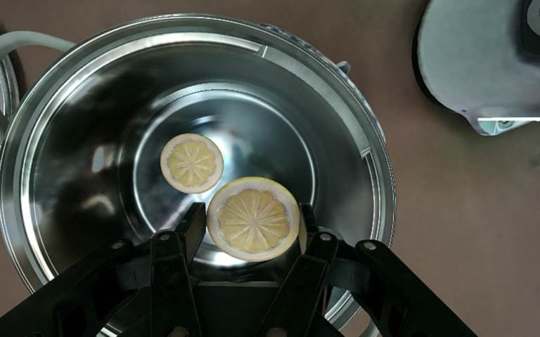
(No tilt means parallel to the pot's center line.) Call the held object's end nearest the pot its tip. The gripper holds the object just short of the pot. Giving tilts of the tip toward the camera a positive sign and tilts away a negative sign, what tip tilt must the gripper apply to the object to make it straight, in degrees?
-5°
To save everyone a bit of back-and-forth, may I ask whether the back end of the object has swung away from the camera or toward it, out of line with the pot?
Away
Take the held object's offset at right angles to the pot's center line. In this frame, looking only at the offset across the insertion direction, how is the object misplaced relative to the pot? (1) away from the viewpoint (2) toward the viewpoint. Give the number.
2
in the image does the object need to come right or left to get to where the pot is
left
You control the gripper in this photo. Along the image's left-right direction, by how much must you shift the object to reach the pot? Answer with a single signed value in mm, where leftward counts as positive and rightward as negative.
+29 mm
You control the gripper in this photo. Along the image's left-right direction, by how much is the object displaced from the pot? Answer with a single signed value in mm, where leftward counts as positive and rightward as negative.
-29 mm
